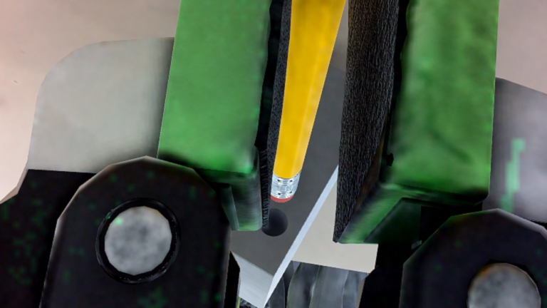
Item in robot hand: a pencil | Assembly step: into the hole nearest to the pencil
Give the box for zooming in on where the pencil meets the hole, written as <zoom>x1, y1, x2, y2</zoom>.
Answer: <zoom>210, 130, 350, 270</zoom>
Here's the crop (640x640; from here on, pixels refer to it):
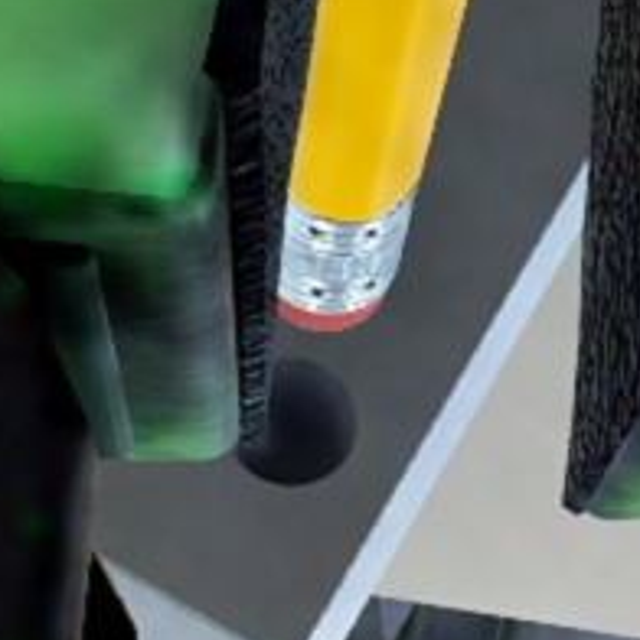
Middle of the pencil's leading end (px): (323, 277)
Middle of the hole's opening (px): (290, 421)
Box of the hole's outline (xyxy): [223, 358, 356, 485]
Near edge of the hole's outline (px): (274, 484)
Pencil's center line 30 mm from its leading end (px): (372, 30)
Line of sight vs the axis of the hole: 18°
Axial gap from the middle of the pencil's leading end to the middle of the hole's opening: 30.9 mm
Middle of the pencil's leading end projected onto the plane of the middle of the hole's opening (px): (280, 451)
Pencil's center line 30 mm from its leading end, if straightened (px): (384, 29)
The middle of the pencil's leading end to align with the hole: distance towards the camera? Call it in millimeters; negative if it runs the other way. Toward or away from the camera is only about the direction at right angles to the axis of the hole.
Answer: -2.0
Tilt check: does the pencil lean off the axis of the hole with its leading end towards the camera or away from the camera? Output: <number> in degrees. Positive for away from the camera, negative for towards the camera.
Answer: 0
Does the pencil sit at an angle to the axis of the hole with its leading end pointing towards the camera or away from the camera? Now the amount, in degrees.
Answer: 0°
